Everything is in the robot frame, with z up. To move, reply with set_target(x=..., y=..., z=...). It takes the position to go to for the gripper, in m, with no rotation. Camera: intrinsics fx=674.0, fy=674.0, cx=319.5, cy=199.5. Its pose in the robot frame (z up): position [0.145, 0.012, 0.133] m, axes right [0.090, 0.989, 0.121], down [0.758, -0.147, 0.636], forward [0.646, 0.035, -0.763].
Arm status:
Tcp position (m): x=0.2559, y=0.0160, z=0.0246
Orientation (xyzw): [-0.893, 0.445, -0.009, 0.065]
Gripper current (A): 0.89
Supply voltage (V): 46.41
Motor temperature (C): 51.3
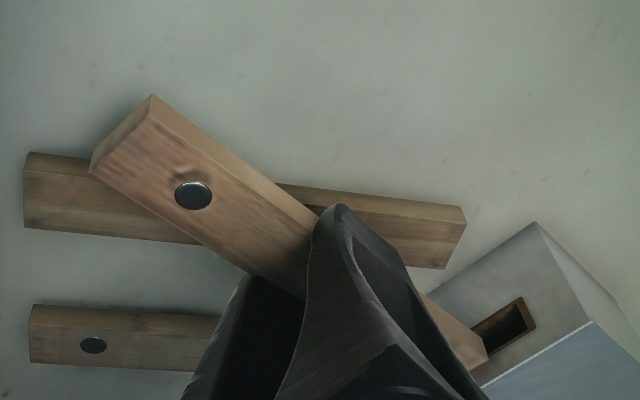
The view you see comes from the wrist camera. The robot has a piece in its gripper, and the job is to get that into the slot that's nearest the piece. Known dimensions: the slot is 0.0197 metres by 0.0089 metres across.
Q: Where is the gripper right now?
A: x=0.2559, y=0.0160, z=0.0246

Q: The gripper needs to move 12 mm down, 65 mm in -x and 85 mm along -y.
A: set_target(x=0.1909, y=-0.0690, z=0.0126)
